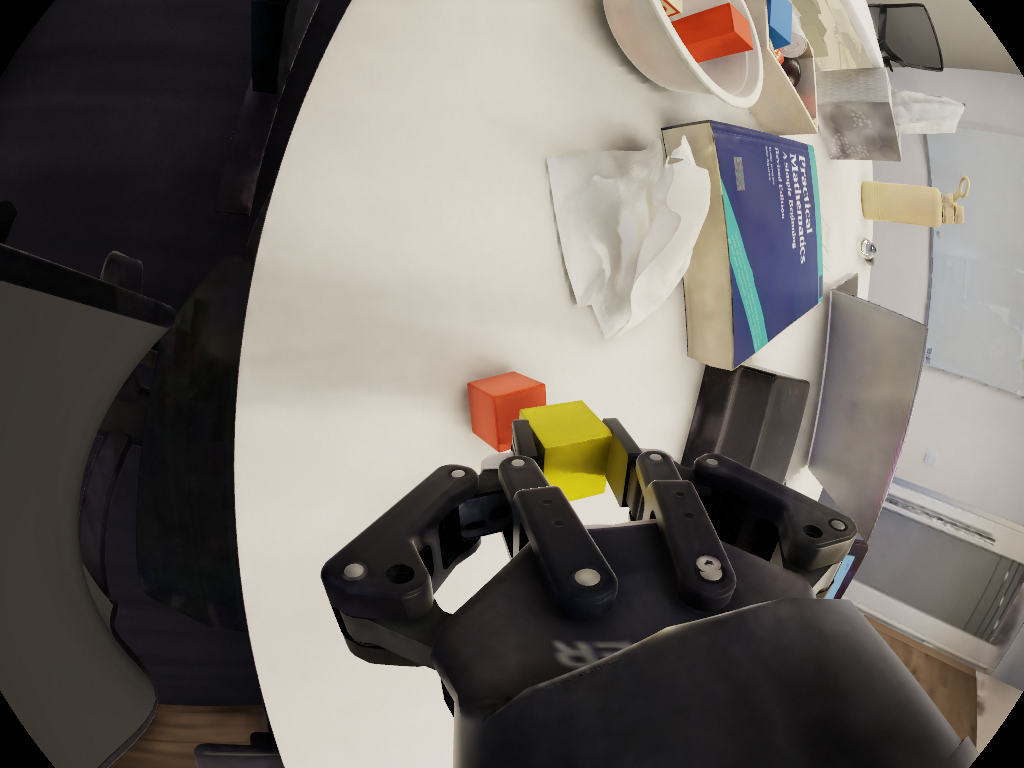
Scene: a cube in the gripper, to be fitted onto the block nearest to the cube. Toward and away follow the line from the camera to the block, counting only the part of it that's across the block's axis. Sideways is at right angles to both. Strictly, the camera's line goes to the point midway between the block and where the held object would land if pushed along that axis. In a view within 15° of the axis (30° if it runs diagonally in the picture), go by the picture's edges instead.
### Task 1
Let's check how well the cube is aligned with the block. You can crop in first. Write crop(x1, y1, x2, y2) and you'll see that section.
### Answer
crop(460, 360, 660, 560)
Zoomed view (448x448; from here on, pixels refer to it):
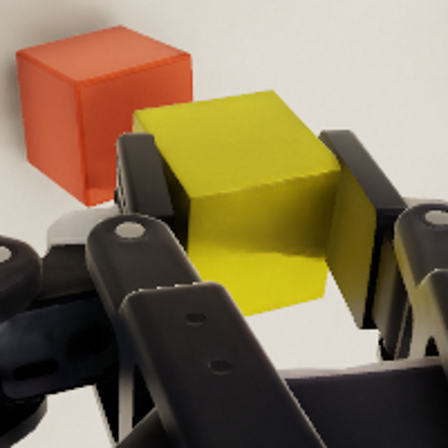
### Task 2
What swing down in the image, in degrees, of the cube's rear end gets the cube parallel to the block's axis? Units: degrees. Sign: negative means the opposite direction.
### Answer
-16
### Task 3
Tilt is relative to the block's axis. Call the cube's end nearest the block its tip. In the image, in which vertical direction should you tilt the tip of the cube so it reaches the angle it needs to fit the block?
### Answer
Down
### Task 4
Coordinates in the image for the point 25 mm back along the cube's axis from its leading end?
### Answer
[252, 237]
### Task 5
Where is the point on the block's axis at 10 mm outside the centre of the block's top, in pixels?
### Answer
[168, 146]
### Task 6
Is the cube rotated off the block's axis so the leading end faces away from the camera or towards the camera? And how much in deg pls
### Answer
Away, 6°
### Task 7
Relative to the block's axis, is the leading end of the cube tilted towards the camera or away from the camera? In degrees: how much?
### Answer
Away, 6°
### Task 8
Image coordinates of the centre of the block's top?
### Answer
[141, 131]
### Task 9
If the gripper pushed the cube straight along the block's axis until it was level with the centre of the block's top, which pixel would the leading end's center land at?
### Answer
[142, 131]
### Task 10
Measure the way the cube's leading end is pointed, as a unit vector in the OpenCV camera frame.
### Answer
[-0.29, -0.43, 0.86]
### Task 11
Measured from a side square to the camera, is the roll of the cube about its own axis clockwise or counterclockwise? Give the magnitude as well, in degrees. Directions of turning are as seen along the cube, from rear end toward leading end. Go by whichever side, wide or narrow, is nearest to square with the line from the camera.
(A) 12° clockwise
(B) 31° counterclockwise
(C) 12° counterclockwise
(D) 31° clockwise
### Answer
D
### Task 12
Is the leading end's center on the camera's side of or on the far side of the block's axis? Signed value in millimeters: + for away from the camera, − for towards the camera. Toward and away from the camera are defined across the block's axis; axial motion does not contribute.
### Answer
0.2
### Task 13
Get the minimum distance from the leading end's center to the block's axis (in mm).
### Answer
0.2 mm
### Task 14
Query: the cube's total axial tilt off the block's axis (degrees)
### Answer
17°
